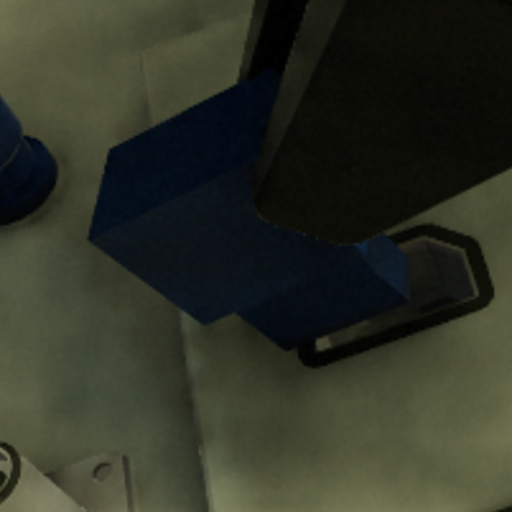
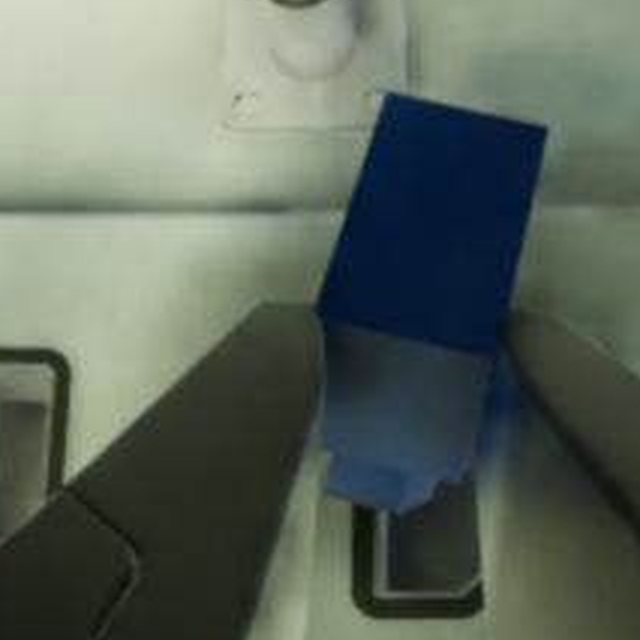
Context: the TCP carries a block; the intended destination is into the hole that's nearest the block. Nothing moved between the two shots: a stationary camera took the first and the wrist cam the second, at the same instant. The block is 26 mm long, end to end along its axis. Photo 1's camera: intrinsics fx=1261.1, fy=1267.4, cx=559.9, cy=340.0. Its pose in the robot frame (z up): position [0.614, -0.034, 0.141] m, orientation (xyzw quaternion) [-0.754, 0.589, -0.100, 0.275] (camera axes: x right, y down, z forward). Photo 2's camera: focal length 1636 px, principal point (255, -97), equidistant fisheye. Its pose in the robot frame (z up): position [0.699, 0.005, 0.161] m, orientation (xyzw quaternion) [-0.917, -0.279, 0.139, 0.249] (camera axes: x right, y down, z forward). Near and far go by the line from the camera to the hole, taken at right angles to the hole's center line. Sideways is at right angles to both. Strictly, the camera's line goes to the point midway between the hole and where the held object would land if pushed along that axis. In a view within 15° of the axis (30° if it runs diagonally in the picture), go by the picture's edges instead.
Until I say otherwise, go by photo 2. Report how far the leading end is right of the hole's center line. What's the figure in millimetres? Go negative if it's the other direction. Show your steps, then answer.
Leading end at (399, 422), hole at (443, 479)
Gap along the axis ≈ 4.7 mm
Pushed straight in, it lands at (401, 436)
Its miss has a component of 40.2 px left
Scale that way ≈ 12.2 px/mm
Offset = 40.2 / 12.2 = 3.3 mm
So: -3.3

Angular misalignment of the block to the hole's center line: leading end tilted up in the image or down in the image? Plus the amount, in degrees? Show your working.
Leading end at (399, 422)
20 mm back along its center line: (427, 272)
If it were straight, that would be at (389, 351)
The difference has a component of 82.8 px up in the image
At about 13.56 px/mm, that's 82.8 / 13.56 = 6.1 mm
Its upper end leans asin(6.1 / 20) = 18° that way, so its leading end points down in the image
So: 18° down

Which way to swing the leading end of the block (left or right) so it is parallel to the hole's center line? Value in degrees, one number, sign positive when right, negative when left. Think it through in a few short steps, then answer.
Leading end at (399, 422)
20 mm back along its center line: (427, 272)
If it were straight, that would be at (389, 351)
The difference has a component of 41.0 px right
At about 14.4 px/mm, that's 41.0 / 14.4 = 2.8 mm
Its upper end leans asin(2.8 / 20) = 8° that way, so its leading end points left
So: 8

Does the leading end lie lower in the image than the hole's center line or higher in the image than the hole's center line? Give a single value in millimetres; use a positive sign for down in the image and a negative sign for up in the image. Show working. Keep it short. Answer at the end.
Leading end at (399, 422), hole at (443, 479)
Gap along the axis ≈ 4.7 mm
Pushed straight in, it lands at (401, 436)
Its miss has a component of 45.1 px up in the image
Scale that way ≈ 11.67 px/mm
Offset = 45.1 / 11.67 = 3.9 mm
So: -3.9

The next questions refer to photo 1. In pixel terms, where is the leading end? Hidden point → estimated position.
(348, 298)

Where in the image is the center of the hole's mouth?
(386, 288)

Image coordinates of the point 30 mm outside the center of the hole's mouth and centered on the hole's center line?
(295, 107)

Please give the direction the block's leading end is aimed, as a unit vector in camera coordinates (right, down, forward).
[0.49, 0.50, 0.71]

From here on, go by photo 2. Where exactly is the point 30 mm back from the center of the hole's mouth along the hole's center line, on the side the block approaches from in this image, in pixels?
(439, 382)

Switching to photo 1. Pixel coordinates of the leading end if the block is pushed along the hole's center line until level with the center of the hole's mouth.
(361, 322)
